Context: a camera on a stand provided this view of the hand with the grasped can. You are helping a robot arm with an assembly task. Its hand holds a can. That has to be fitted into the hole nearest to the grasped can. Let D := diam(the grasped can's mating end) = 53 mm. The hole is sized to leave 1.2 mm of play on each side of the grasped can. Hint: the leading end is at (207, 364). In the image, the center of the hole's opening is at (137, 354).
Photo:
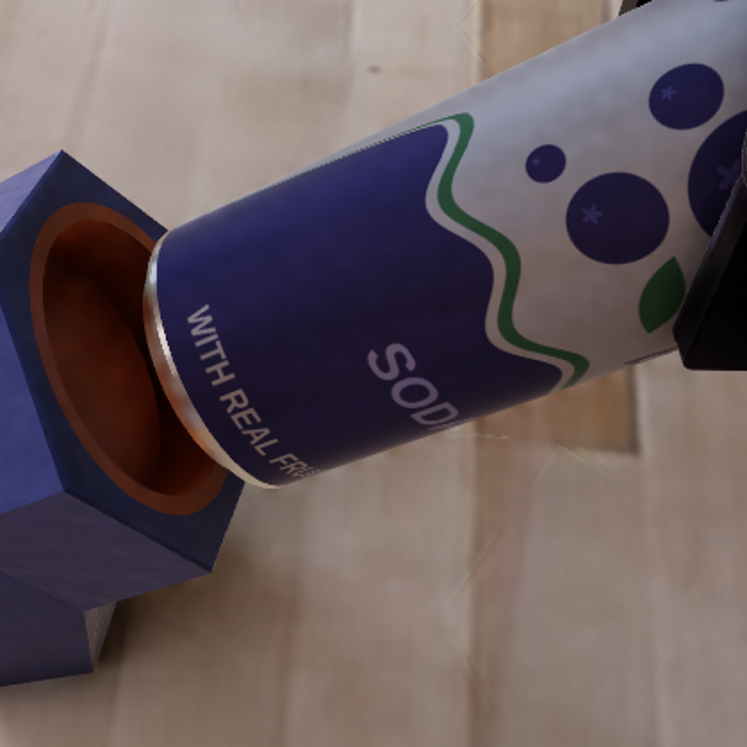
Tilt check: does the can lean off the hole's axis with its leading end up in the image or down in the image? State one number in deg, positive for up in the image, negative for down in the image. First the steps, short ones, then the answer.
Leading end at (207, 364)
50 mm back along its center line: (451, 264)
If it were straight, that would be at (448, 268)
The difference has a component of 2.0 px up in the image
At about 5.8 px/mm, that's 2.0 / 5.8 = 0.3 mm
Its rear end leans asin(0.3 / 50) = 0° that way
Answer: 0
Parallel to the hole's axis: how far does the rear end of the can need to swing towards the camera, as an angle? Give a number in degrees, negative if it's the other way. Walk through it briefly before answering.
Leading end at (207, 364)
50 mm back along its center line: (451, 264)
If it were straight, that would be at (448, 268)
The difference has a component of 4.3 px away from the camera
At about 1.94 px/mm, that's 4.3 / 1.94 = 2.2 mm
Its rear end leans asin(2.2 / 50) = 3° that way, so its leading end points towards the camera
Answer: 3
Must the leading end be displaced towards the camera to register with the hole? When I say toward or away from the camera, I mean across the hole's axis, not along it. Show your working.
Leading end at (207, 364), hole at (137, 354)
Gap along the axis ≈ 6.4 mm
Pushed straight in, it lands at (180, 375)
Its miss has a component of 31.8 px away from the camera
Scale that way ≈ 2.58 px/mm
Offset = 31.8 / 2.58 = 12.3 mm
Answer: yes
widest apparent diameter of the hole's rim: 293 px
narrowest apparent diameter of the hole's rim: 147 px
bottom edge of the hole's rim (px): (194, 490)
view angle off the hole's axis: 60°
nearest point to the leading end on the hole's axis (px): (164, 342)
